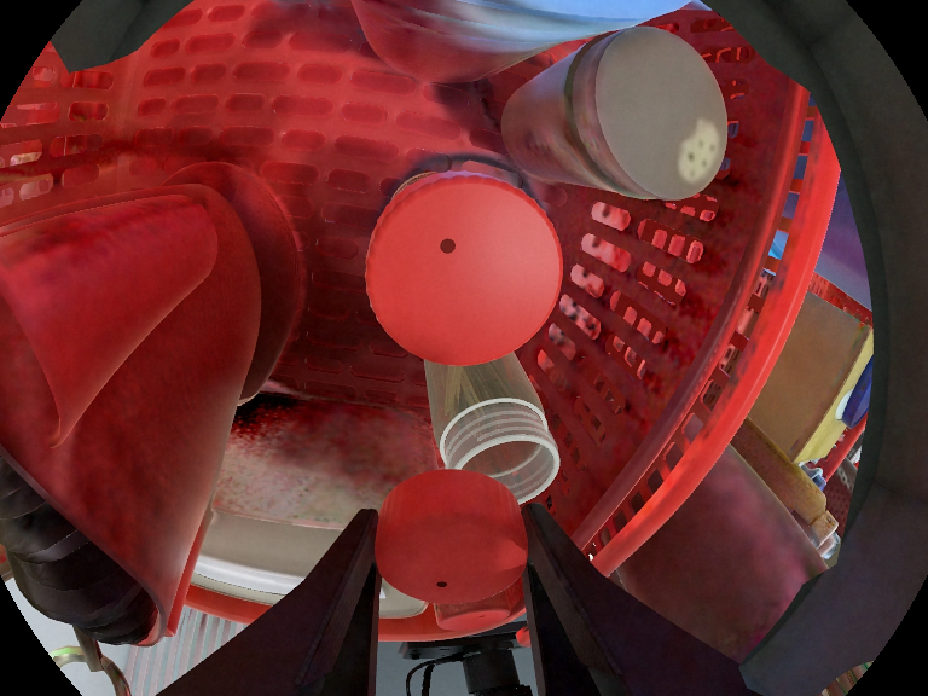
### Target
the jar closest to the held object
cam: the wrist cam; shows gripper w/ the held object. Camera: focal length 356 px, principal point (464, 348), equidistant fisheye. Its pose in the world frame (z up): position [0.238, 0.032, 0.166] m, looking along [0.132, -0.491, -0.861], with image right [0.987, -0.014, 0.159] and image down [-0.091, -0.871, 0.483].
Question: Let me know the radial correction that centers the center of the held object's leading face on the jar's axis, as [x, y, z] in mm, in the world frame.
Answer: [18.6, 9.1, 0.0]

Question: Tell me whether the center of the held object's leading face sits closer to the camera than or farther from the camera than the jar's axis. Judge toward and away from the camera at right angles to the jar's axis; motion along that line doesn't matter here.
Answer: farther

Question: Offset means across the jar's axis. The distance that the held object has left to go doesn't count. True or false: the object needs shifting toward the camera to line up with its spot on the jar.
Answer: True

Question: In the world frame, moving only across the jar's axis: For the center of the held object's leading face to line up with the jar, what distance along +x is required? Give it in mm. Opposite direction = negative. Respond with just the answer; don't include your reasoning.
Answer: +19

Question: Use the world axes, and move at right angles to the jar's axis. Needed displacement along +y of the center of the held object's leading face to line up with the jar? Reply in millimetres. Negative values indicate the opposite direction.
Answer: +9

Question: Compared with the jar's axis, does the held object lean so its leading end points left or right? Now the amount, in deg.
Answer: right, 4 degrees

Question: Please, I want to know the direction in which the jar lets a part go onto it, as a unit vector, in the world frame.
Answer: [0.00, 0.00, -1.00]

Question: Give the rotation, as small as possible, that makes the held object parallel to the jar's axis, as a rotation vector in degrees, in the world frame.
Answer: [13, 6, 0]

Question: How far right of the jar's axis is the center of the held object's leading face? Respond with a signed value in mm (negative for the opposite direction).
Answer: -20

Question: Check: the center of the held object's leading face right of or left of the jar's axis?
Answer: left

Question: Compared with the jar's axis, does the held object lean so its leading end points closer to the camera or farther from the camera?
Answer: farther

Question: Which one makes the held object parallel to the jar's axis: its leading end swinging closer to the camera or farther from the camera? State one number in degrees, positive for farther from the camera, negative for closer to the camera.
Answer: -14
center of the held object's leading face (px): (450, 524)
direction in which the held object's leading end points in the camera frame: [-0.05, -0.28, 0.96]
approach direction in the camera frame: [-0.16, -0.48, 0.86]
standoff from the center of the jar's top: 8 mm
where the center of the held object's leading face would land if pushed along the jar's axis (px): (447, 504)
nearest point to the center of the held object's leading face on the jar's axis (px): (513, 498)
